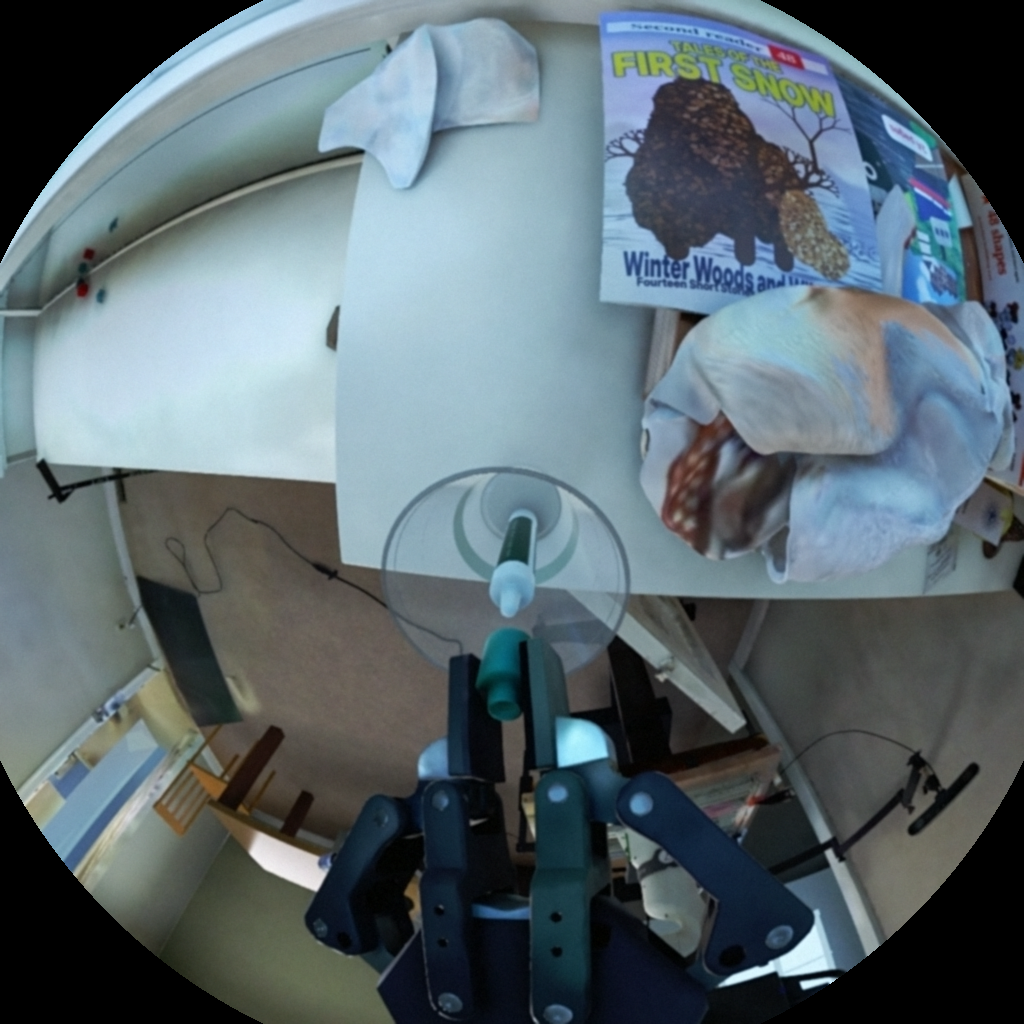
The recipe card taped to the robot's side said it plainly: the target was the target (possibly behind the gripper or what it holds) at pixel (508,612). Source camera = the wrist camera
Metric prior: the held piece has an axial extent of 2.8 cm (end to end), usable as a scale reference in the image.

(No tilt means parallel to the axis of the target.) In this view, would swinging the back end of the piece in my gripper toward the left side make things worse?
No
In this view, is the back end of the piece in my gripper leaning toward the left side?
No
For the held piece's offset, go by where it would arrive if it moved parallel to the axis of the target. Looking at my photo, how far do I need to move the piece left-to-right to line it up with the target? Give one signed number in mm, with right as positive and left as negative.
-2.9 mm
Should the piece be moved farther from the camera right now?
No
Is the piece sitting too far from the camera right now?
Yes
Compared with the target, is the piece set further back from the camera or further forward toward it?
Further back
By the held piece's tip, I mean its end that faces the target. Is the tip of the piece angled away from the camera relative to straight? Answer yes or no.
no
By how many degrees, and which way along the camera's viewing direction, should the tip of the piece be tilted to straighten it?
4° away from the camera
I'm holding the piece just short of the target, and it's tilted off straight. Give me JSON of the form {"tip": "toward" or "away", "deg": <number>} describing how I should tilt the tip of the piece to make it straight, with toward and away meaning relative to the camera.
{"tip": "away", "deg": 4}
